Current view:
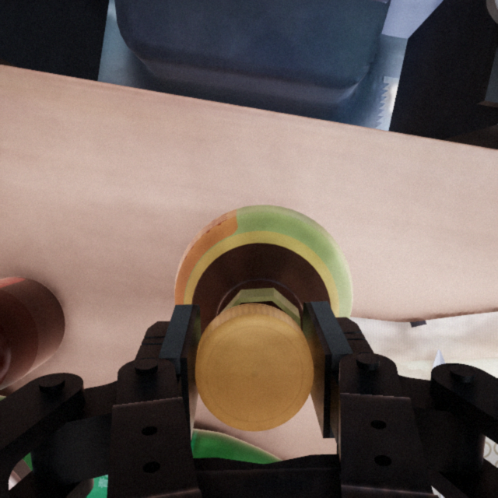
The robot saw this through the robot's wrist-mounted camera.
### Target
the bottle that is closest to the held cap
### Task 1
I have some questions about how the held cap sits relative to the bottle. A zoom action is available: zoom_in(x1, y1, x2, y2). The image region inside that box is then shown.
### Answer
zoom_in(160, 240, 360, 440)
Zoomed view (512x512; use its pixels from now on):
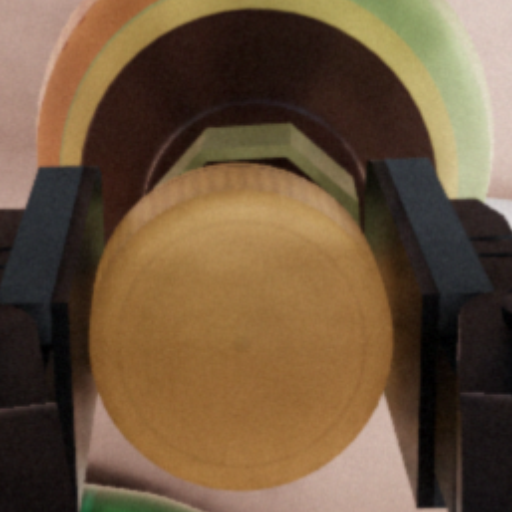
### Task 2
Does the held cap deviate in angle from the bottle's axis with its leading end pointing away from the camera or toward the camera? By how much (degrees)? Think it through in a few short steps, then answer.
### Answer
If it were straight, the held cap would be seen about 18° from end-on
It's seen about 14° from end-on
Its rear end leans 18 - 14 = 4° toward the camera, so its leading end points away from the camera
Final answer: Away, 4°
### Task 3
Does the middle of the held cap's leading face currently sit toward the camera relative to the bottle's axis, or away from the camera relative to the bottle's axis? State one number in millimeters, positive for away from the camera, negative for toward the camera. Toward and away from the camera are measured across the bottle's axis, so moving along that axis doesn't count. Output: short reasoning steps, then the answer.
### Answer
Leading end at (237, 304), bottle at (253, 253)
Gap along the axis ≈ 5.1 mm
Pushed straight on, it lands at (238, 290)
Its miss has a component of 38.3 px away from the camera
Scale that way ≈ 8.53 px/mm
Offset = 38.3 / 8.53 = 4.5 mm
Final answer: 4.5
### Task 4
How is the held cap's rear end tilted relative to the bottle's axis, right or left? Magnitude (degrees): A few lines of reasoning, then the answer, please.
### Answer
Leading end at (237, 304)
10 mm back along its center line: (240, 327)
If it were straight, that would be at (234, 334)
The difference has a component of 5.5 px right
At about 9.69 px/mm, that's 5.5 / 9.69 = 0.6 mm
Its rear end leans asin(0.6 / 10) = 3° that way, so its leading end points left
Final answer: Right, 3°
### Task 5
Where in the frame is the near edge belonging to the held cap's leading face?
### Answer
(249, 161)
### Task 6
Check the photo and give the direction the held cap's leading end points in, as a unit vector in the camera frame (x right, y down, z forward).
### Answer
[-0.02, -0.04, 1.00]
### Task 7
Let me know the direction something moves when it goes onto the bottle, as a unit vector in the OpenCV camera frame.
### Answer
[0.04, -0.11, 0.99]
